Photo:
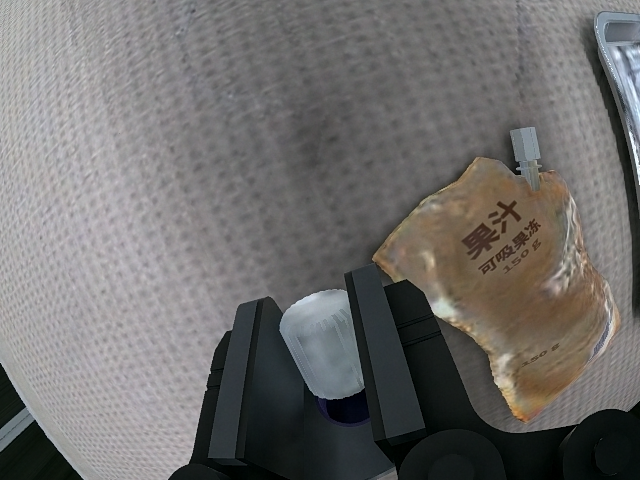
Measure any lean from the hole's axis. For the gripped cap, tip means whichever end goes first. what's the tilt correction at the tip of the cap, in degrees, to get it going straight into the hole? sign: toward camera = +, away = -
-31°

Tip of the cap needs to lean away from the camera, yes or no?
Yes

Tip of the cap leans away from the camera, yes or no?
No
